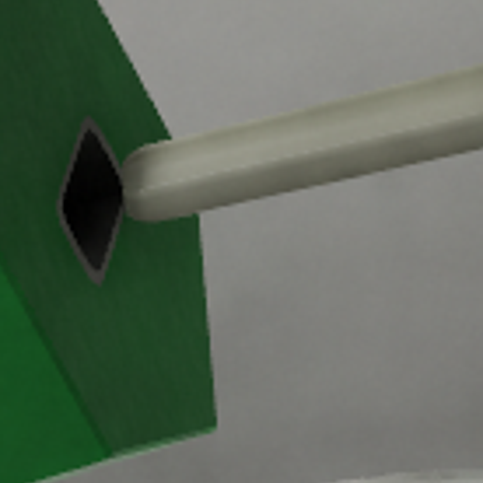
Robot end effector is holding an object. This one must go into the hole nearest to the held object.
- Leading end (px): [125, 189]
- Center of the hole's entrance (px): [93, 199]
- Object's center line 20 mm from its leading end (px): [328, 141]
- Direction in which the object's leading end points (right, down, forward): [-0.96, 0.23, 0.16]
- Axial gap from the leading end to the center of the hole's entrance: 4.1 mm
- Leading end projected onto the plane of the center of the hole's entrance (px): [87, 201]
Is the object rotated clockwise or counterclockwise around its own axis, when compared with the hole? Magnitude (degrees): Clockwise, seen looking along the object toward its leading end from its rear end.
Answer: 0.2° clockwise
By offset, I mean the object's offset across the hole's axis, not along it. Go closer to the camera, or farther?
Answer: Farther.
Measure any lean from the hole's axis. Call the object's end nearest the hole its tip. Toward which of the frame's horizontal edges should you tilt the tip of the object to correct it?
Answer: Toward the bottom edge
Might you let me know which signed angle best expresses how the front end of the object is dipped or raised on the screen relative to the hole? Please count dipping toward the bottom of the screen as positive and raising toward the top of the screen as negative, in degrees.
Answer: -4.8°
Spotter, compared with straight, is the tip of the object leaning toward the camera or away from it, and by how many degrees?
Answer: Toward the camera, 14.0°
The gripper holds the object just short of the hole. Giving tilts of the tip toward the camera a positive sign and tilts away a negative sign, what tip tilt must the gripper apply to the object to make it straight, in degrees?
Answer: -14.0°
